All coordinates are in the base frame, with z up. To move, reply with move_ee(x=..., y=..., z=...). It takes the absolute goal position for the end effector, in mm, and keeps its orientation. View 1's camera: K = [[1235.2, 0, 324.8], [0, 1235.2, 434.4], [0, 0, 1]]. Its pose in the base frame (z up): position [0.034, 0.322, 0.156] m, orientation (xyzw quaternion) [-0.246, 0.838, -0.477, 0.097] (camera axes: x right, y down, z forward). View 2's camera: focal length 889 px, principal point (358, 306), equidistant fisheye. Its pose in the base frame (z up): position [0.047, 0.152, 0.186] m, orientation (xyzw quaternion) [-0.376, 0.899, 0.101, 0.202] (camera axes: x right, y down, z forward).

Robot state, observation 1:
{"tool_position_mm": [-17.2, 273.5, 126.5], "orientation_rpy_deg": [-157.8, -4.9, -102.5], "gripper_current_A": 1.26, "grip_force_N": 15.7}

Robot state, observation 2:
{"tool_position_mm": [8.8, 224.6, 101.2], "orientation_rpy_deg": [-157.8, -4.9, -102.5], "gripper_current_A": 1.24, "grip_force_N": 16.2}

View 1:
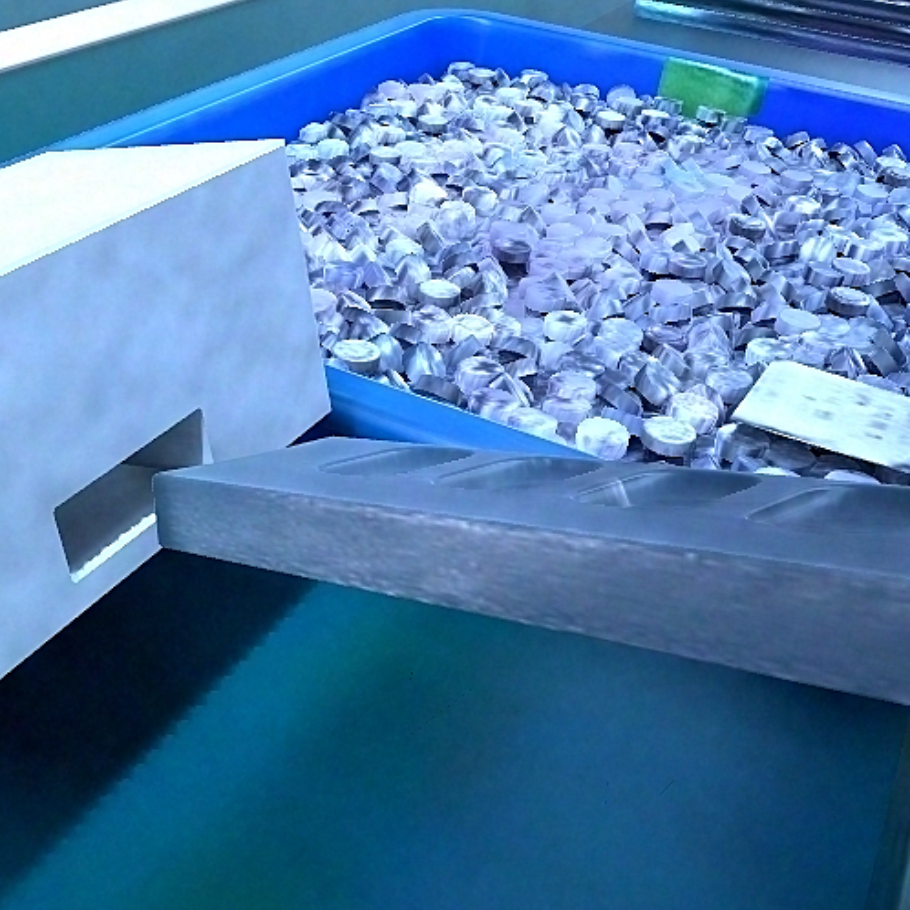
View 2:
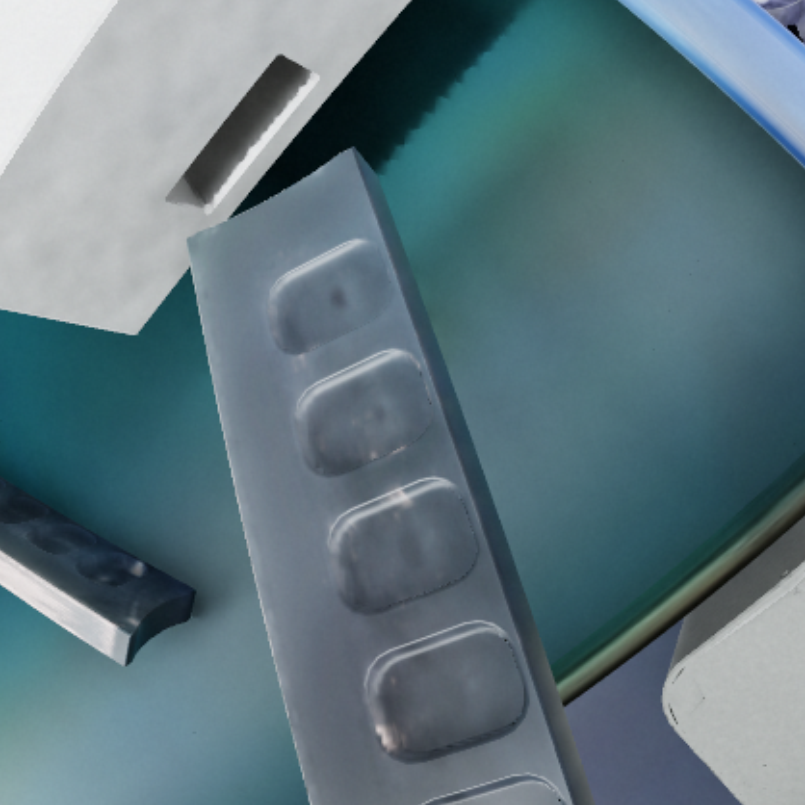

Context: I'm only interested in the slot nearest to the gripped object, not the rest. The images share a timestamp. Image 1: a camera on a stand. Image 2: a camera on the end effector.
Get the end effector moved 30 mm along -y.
move_ee(x=8.8, y=194.6, z=101.2)

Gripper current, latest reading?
1.24 A

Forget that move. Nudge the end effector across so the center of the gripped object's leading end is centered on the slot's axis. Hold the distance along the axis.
move_ee(x=8.0, y=224.4, z=98.4)
